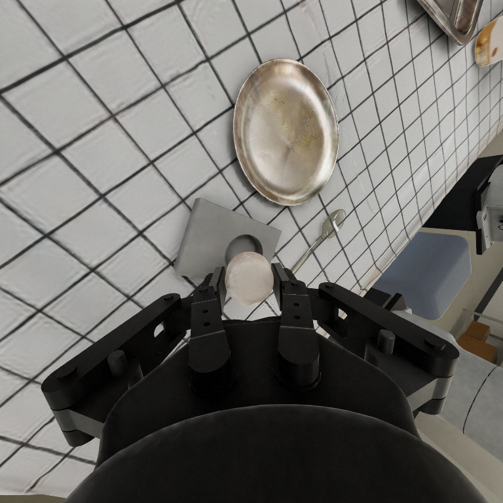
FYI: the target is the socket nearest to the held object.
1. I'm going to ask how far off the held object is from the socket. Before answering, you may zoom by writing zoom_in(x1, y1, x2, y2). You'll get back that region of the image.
zoom_in(170, 190, 300, 320)
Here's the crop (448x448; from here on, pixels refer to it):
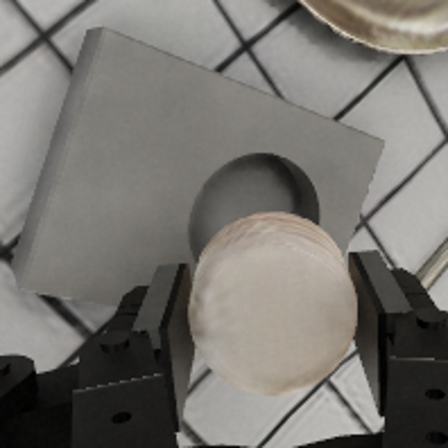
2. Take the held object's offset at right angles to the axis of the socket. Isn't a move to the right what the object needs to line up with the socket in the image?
Yes
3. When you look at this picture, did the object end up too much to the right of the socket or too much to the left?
left
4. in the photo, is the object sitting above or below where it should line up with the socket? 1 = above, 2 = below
2
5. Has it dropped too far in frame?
Yes
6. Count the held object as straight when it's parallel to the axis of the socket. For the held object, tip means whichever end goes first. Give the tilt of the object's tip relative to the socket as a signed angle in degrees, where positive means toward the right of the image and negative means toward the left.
+23.5°
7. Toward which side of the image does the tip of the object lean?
Right
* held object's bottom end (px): [271, 287]
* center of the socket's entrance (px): [257, 226]
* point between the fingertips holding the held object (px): [272, 304]
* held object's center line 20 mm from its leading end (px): [273, 323]
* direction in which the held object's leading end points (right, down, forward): [-0.04, -0.29, 0.96]
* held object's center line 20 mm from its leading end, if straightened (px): [309, 315]
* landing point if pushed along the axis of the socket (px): [226, 253]
